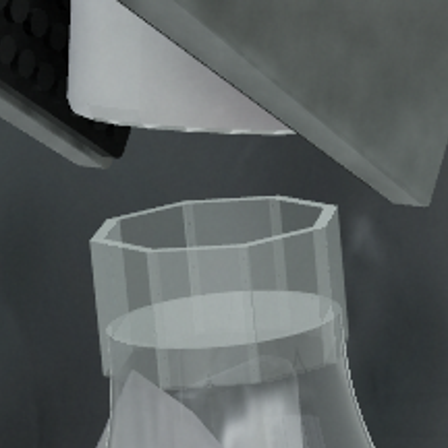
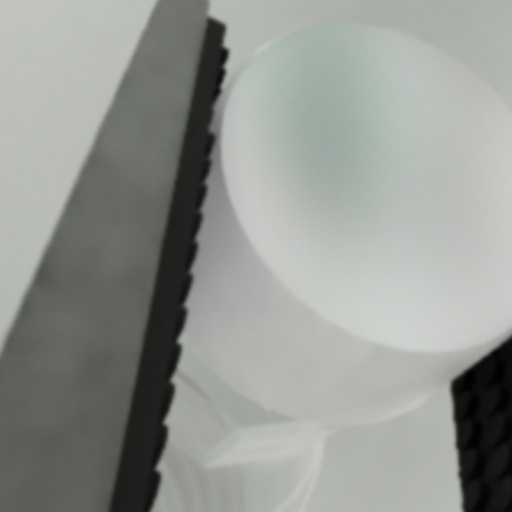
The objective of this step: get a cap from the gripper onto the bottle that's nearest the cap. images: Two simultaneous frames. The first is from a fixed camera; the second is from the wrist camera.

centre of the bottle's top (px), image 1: [212, 222]
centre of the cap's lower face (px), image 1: [218, 122]
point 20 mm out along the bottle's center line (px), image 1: [197, 43]
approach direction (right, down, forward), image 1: [0.08, 0.97, 0.24]
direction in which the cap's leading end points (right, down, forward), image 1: [-0.05, 0.99, 0.14]
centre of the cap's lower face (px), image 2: [312, 270]
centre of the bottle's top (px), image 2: [268, 313]
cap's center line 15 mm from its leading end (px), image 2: [379, 197]
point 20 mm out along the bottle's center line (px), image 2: [331, 251]
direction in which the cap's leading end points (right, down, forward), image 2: [-0.41, 0.42, 0.81]
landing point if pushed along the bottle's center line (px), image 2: [278, 302]
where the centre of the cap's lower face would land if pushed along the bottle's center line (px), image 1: [226, 219]
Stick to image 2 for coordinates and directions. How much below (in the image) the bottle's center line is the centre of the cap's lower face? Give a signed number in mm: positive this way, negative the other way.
-1
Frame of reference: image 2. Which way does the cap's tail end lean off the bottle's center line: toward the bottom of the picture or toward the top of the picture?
up
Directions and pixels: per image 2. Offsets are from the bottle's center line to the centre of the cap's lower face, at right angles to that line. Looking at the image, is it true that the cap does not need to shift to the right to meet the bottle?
Yes
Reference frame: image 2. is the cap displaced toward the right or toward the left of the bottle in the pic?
toward the right
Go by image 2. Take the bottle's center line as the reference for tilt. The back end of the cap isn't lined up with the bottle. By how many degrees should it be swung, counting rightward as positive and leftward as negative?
-5.2°
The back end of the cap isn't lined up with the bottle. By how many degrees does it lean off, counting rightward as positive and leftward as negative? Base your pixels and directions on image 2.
+5.2°
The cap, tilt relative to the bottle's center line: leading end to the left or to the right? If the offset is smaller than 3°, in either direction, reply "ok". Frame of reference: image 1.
left
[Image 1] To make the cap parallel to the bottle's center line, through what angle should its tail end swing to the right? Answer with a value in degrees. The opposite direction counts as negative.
-7.6
